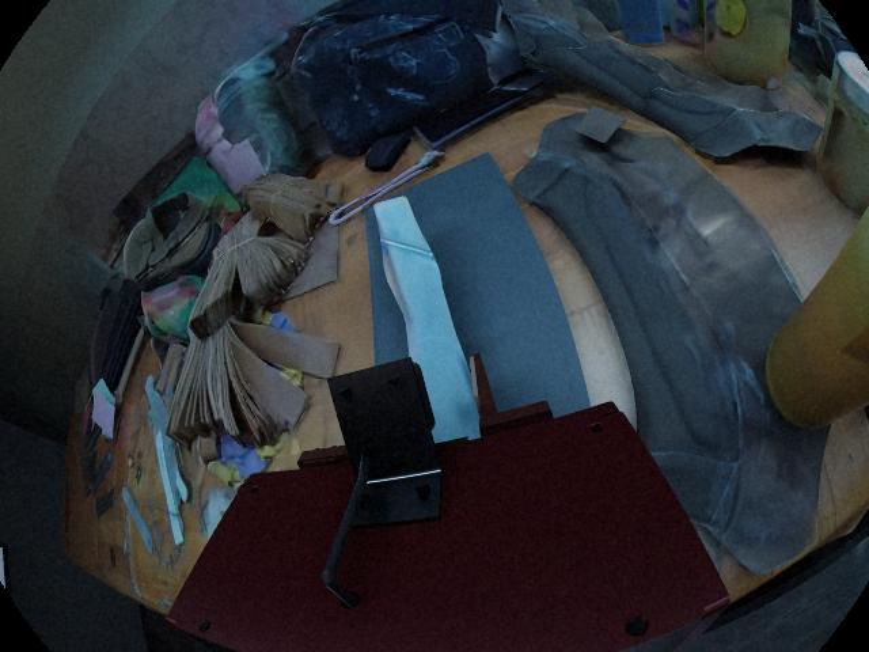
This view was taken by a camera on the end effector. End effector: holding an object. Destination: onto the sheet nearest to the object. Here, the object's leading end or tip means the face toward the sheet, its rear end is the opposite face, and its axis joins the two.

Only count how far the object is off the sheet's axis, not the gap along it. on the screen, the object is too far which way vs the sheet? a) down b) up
a
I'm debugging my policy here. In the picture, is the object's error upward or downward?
Downward
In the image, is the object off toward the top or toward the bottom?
Bottom
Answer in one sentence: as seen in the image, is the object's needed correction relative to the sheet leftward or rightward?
Its needed correction is rightward.
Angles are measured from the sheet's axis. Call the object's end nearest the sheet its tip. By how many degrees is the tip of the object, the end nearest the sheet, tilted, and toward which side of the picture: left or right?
10° to the left
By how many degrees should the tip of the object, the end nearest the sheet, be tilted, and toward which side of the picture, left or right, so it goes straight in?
10° to the right
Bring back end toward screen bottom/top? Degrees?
Toward screen top, 10°
